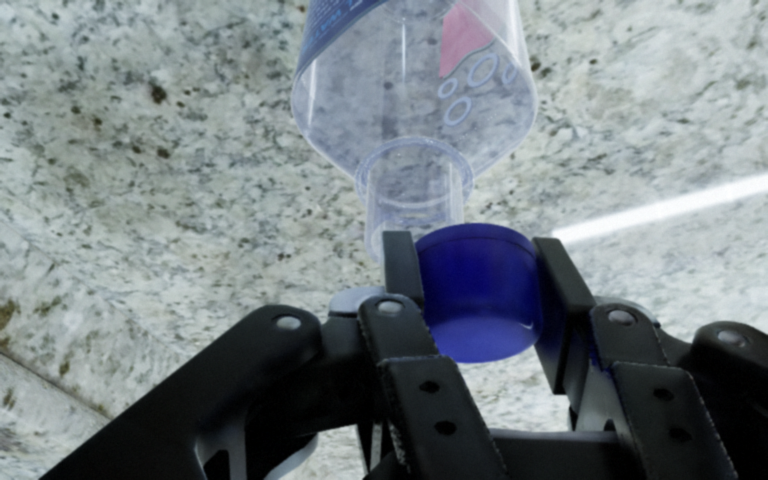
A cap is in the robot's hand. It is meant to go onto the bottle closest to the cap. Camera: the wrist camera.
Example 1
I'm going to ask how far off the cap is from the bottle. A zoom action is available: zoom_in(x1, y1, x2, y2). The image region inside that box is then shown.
zoom_in(260, 0, 660, 400)
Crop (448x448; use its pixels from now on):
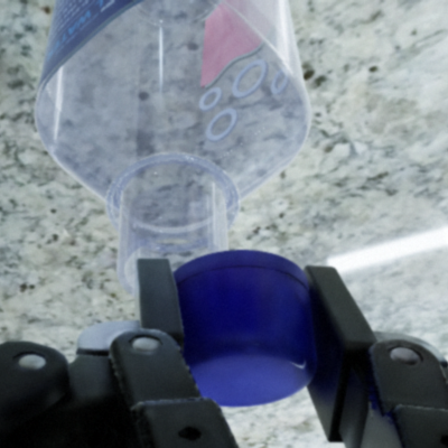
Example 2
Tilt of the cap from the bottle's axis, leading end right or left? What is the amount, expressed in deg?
Left, 0.6°
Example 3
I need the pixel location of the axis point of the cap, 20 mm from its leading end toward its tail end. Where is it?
(241, 373)
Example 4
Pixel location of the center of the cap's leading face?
(234, 289)
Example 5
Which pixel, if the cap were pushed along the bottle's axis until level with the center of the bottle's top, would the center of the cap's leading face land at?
(233, 272)
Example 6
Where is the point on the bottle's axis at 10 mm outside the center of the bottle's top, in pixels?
(173, 307)
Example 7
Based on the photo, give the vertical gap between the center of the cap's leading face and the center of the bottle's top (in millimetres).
5 mm
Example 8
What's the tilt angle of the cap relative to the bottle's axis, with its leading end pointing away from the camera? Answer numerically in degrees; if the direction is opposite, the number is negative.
-7.9
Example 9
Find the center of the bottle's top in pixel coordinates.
(173, 272)
